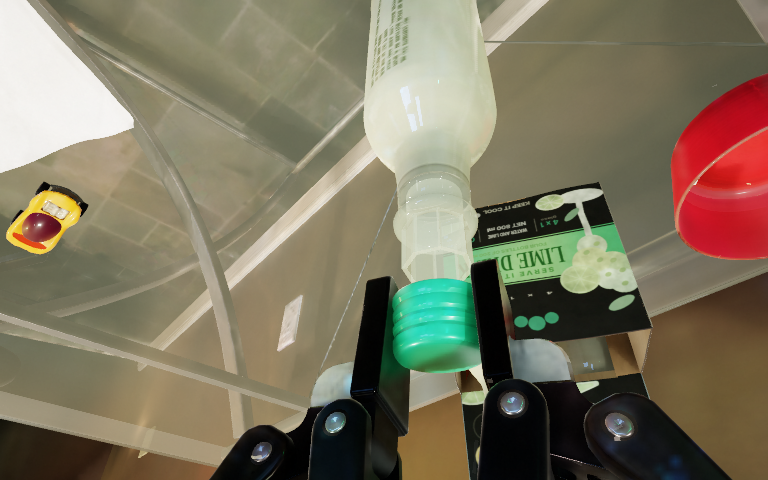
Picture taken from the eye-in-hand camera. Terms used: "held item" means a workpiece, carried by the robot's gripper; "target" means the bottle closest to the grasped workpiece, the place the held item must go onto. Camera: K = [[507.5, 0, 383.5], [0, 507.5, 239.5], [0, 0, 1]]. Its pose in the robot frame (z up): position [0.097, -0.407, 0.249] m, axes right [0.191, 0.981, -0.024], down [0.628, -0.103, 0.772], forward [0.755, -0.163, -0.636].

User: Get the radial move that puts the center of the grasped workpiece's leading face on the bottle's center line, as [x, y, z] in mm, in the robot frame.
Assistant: [-4.4, 0.7, 0.0]
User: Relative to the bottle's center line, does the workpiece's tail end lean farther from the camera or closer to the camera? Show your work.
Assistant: If it were straight, the workpiece would be seen about 57° from end-on
It's seen about 64° from end-on
Its tail end leans 64 - 57 = 7° farther from the camera, so its leading end points closer to the camera
Final answer: farther
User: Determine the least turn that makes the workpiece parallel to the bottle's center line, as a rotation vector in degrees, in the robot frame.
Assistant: [0, -7, 0]
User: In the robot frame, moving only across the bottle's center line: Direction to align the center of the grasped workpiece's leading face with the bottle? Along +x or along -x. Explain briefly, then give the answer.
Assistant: Move right ≈ 0.4 mm, along [0.08, 1.00, 0.00]
Move farther from the camera ≈ -4.4 mm, along [1.00, -0.08, 0.00]
x: 0.4 × 0.08 + -4.4 × 1.0 = -4.4 mm
Final answer: -x
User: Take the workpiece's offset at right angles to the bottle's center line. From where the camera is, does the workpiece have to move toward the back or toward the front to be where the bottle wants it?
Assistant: front
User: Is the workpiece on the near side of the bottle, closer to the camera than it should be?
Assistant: No
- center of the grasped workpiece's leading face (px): [438, 298]
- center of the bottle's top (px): [437, 268]
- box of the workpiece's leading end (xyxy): [392, 276, 484, 317]
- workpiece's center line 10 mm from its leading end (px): [440, 332]
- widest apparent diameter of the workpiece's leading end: 93 px
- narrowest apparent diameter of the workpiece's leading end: 41 px
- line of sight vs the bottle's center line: 54 degrees
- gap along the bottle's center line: 7.0 mm
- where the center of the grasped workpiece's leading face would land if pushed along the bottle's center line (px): [436, 277]
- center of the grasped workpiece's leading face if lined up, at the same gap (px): [438, 289]
